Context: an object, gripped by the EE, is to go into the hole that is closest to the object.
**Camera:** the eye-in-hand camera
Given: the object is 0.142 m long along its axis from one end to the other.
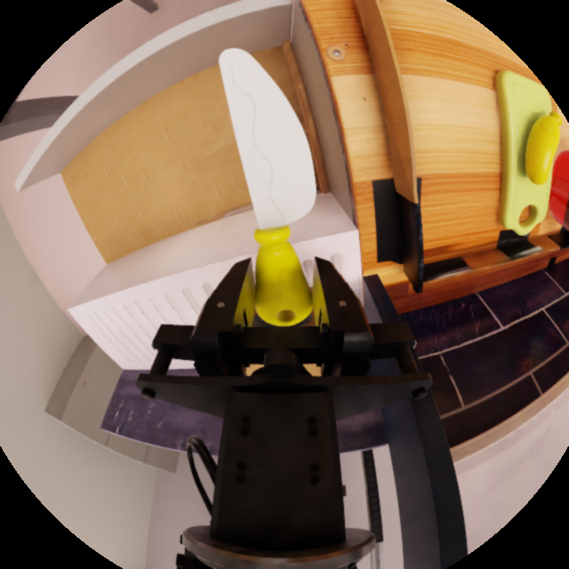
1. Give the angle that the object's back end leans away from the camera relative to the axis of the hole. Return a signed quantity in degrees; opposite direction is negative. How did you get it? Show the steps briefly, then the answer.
Leading end at [287, 322]
50 mm back along its center line: [275, 246]
If it were straight, that would be at [282, 247]
The difference has a component of 1.8 px farther from the camera
At about 1.0 px/mm, that's 1.8 / 1.0 = 1.8 mm
Its back end leans asin(1.8 / 50) = 2° that way, so its leading end points closer to the camera
Answer: 2

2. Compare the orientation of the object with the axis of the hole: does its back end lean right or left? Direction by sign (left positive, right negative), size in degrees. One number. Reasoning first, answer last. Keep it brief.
Leading end at [287, 322]
50 mm back along its center line: [275, 246]
If it were straight, that would be at [282, 247]
The difference has a component of 6.8 px left
At about 2.16 px/mm, that's 6.8 / 2.16 = 3.1 mm
Its back end leans asin(3.1 / 50) = 4° that way, so its leading end points right
Answer: 4

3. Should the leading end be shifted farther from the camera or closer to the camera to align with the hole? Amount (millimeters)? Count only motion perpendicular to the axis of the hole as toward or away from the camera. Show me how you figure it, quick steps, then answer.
Leading end at [287, 322], hole at [281, 318]
Gap along the axis ≈ 2.6 mm
Pushed straight in, it lands at [287, 325]
Its miss has a component of 7.2 px closer to the camera
Scale that way ≈ 1.19 px/mm
Offset = 7.2 / 1.19 = 6.1 mm
Answer: 6.1 mm farther

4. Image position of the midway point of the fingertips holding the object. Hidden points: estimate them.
[283, 277]

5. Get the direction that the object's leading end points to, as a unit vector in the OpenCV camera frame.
[0.11, 0.81, 0.58]

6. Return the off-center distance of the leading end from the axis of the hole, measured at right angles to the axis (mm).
6.9
